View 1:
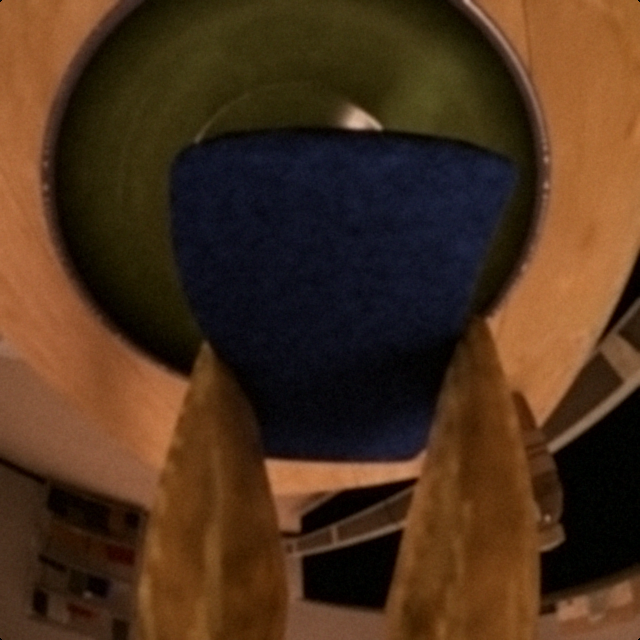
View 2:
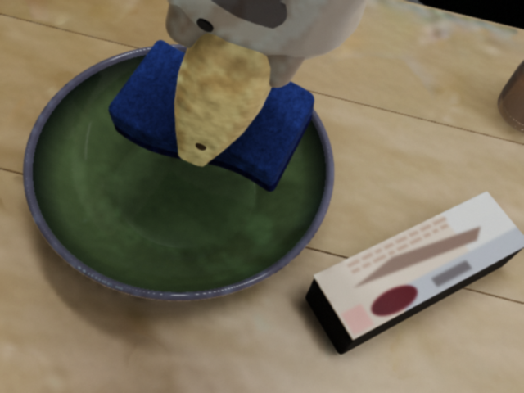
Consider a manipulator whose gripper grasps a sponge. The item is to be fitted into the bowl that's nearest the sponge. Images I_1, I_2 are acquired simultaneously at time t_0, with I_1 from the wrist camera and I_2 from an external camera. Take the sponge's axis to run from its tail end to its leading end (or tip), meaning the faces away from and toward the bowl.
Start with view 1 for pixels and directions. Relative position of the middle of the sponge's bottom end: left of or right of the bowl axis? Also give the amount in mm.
15 mm right

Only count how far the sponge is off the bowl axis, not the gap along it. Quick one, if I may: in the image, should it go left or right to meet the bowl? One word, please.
left
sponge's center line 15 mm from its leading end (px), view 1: [341, 355]
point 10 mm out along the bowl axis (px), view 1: [290, 256]
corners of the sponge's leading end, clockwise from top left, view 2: [158, 58], [315, 107], [278, 195], [109, 137]
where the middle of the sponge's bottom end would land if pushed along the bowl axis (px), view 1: [334, 274]
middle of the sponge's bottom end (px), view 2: [214, 122]

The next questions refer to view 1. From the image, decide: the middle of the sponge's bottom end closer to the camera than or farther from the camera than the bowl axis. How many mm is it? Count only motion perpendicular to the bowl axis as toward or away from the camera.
15 mm farther
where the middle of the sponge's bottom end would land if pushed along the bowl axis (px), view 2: [213, 145]
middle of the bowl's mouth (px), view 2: [183, 153]
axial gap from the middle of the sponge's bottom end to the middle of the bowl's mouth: 26 mm
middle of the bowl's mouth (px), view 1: [291, 241]
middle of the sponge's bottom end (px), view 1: [341, 321]

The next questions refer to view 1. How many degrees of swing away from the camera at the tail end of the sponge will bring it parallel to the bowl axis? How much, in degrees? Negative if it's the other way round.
4

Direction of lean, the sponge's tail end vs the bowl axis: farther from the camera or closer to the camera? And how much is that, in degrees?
4° closer
